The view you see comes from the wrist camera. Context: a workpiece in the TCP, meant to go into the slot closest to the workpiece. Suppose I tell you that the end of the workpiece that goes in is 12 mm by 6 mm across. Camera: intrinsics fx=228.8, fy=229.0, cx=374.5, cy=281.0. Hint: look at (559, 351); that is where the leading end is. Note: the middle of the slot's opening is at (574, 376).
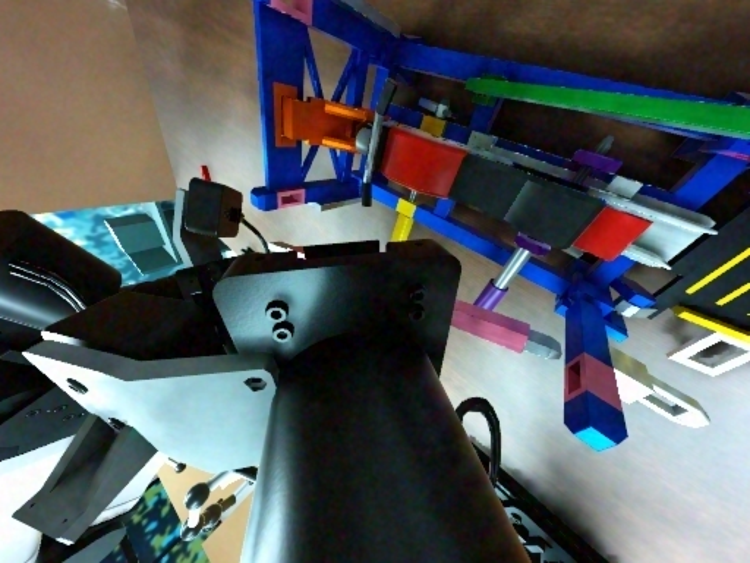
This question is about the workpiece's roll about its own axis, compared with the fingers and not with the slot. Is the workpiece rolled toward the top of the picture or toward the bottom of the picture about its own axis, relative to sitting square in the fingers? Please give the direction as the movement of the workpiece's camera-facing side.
up
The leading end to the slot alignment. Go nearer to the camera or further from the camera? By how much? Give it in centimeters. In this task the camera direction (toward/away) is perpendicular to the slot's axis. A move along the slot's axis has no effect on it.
0.3 cm nearer
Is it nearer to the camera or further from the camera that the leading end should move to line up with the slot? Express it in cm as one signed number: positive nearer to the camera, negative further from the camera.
0.3
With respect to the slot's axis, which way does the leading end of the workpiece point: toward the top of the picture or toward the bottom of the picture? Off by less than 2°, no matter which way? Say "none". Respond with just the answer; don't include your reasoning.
up
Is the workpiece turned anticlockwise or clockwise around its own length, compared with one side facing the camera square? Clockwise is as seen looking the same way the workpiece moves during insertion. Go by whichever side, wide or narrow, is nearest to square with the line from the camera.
clockwise
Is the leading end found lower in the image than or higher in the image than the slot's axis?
higher
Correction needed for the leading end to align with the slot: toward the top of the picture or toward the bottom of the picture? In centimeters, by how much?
0.6 cm down
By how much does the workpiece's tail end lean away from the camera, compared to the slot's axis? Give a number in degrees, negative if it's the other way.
7
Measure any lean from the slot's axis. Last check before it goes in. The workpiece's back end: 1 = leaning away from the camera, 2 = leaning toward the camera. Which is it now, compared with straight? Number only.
1
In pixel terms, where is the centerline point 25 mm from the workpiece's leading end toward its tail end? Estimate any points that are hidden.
(499, 328)
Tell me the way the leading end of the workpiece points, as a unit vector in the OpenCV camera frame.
[0.82, 0.30, -0.49]
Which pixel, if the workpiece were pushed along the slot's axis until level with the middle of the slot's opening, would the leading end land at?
(580, 363)
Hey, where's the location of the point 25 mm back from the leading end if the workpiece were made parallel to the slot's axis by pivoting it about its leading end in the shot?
(505, 318)
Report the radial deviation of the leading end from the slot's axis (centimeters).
0.7
